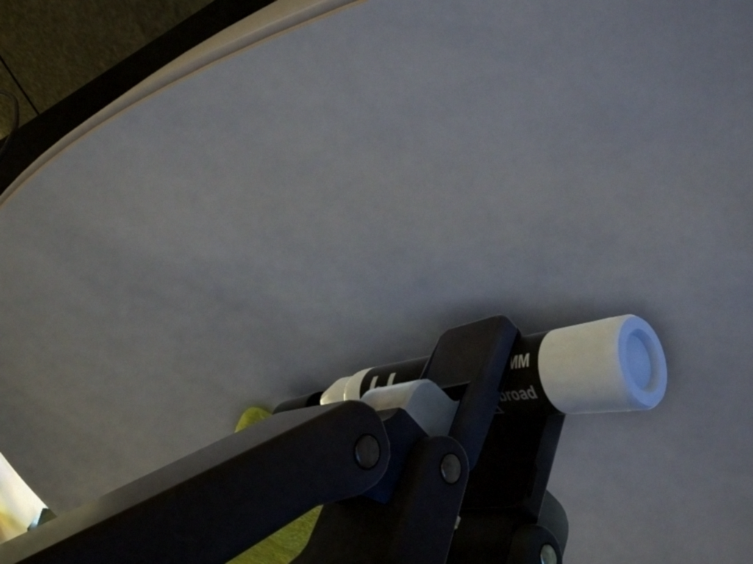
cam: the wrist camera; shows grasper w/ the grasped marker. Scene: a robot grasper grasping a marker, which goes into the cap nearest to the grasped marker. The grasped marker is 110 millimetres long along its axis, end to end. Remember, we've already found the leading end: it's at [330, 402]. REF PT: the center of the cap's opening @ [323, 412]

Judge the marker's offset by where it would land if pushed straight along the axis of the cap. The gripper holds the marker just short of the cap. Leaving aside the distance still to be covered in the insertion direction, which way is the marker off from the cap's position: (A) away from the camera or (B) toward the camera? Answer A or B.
B

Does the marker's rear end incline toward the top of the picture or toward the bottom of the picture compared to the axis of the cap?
down

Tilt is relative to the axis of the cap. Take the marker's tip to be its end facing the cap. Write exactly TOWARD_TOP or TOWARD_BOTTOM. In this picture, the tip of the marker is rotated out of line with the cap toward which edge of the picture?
TOWARD_TOP

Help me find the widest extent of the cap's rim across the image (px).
43

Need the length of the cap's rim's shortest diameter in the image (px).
36

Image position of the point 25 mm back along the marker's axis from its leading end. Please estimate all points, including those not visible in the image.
[375, 396]

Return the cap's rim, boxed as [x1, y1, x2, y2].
[305, 391, 341, 434]

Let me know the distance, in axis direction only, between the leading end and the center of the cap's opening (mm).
8.6

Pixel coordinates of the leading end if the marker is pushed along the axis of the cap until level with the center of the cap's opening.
[317, 407]

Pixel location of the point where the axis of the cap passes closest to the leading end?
[336, 407]

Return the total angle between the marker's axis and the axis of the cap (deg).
7.7
